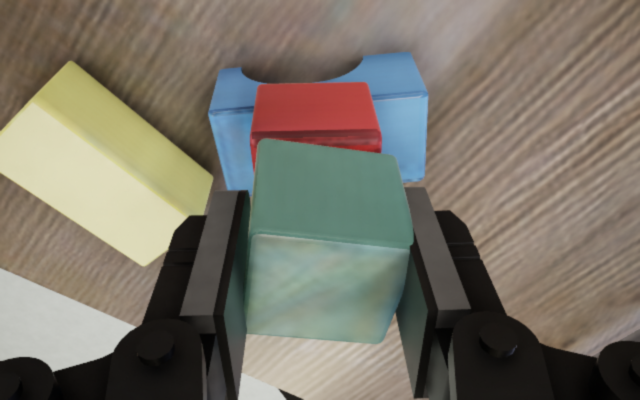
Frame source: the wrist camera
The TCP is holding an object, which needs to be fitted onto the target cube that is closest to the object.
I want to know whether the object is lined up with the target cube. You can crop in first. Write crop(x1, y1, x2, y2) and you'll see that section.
crop(160, 90, 400, 330)
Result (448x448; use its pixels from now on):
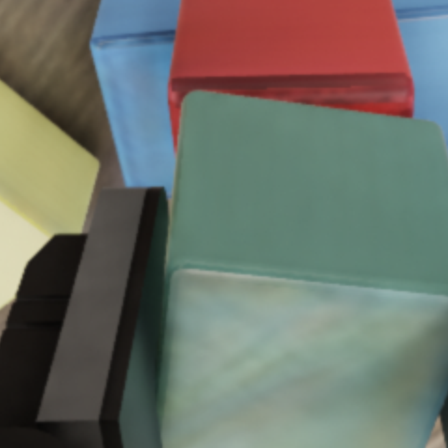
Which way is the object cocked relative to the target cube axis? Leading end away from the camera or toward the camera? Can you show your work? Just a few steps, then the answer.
If it were straight, the object would be seen about 36° from end-on
It's seen about 40° from end-on
Its back end leans 40 - 36 = 4° away from the camera, so its leading end points toward the camera
Answer: Toward
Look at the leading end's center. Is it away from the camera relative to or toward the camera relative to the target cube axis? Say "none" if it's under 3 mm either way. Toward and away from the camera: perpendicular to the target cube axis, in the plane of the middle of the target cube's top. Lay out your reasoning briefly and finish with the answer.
Leading end at [296, 199], target cube at [295, 191]
Gap along the axis ≈ 1.3 mm
Pushed straight on, it lands at [295, 193]
Its miss has a component of 1.8 px away from the camera
Scale that way ≈ 6.52 px/mm
Offset = 1.8 / 6.52 = 0.3 mm
Answer: none
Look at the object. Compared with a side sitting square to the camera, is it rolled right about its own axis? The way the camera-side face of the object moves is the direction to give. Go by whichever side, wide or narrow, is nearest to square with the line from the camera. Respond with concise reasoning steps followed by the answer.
Across its leading end, its midline runs from [171, 184] to [415, 213]
Square to the camera, that would run from [172, 204] to [419, 194]
So it's rolled about 12° right
Answer: Yes
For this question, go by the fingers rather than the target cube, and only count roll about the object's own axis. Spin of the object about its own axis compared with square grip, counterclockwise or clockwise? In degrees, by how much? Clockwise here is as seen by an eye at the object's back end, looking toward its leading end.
10° clockwise
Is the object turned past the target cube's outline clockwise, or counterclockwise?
clockwise
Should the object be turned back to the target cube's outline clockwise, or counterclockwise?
counterclockwise
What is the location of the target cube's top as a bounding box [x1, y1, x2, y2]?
[165, 88, 420, 281]
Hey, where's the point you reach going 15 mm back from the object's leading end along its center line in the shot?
[299, 285]
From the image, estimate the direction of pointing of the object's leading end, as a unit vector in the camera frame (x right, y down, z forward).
[-0.03, -0.64, 0.77]
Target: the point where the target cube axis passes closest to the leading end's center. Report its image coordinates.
[295, 197]
